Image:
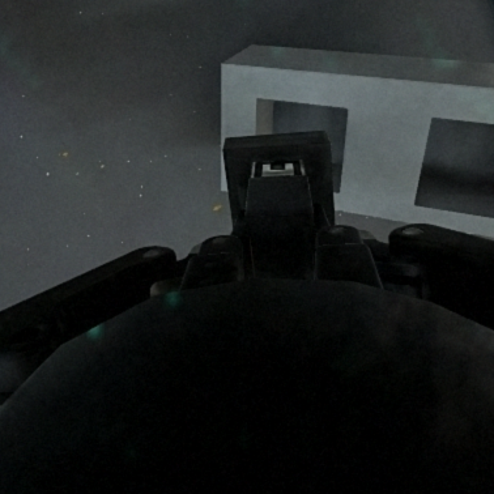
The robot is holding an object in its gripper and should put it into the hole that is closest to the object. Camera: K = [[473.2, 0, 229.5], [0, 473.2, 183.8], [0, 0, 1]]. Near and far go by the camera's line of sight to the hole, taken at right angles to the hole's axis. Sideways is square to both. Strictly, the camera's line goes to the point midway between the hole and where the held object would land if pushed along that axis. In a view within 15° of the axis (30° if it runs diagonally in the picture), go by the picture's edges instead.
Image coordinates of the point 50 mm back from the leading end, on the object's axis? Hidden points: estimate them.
x=280, y=243

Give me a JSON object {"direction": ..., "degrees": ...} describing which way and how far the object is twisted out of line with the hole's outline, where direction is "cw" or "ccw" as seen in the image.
{"direction": "ccw", "degrees": 8}

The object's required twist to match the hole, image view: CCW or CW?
CW

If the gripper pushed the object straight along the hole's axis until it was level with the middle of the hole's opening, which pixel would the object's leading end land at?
x=299, y=145

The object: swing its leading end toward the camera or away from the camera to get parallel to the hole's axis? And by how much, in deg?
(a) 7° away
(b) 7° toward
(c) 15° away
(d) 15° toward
b

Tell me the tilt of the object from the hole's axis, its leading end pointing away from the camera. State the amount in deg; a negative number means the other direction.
7

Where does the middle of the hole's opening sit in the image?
x=298, y=146

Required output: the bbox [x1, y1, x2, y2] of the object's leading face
[224, 129, 331, 224]

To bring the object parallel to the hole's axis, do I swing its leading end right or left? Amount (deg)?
right, 12°

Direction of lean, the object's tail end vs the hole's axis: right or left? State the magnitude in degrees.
right, 12°

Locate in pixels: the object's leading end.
x=280, y=179

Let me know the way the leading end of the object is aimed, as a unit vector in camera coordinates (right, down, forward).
[0.09, -0.43, 0.90]

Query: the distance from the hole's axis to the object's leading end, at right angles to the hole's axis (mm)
0.4 mm
